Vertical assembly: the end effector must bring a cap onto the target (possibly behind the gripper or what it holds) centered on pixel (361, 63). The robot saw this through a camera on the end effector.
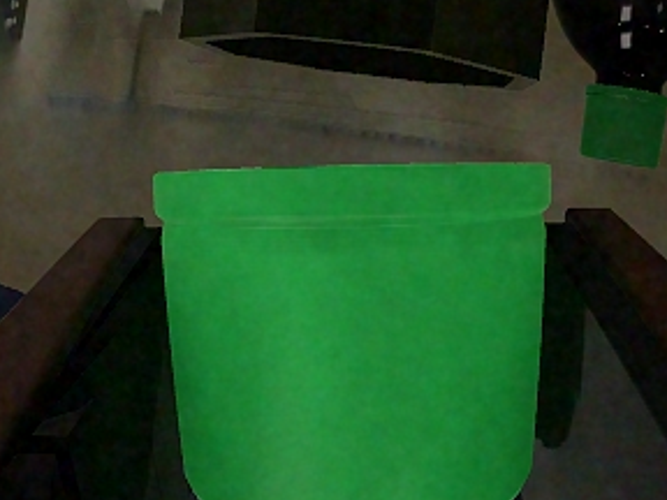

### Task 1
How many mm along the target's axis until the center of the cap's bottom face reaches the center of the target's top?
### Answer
7 mm
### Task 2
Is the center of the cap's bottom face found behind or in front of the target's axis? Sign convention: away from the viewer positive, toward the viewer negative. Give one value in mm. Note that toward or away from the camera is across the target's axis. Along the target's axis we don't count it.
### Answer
6
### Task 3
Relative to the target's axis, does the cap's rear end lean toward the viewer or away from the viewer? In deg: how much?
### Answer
2.9° toward
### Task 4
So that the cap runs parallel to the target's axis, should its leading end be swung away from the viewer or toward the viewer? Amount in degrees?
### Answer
2.9° toward
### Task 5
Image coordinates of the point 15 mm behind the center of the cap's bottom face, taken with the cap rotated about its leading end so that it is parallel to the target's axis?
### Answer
[328, 350]
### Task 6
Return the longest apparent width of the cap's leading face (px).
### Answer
398
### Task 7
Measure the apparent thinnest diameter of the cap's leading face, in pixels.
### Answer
4
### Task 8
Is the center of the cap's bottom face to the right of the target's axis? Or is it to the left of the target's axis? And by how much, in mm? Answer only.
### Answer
0 mm
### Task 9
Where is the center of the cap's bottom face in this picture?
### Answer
[351, 165]
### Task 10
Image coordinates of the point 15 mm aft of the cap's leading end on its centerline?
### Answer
[356, 355]
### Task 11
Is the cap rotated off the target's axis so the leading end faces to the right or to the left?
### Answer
Left
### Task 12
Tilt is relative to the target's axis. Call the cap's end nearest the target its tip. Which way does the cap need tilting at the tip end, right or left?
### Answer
Right
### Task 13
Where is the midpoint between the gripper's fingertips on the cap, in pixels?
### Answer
[357, 352]
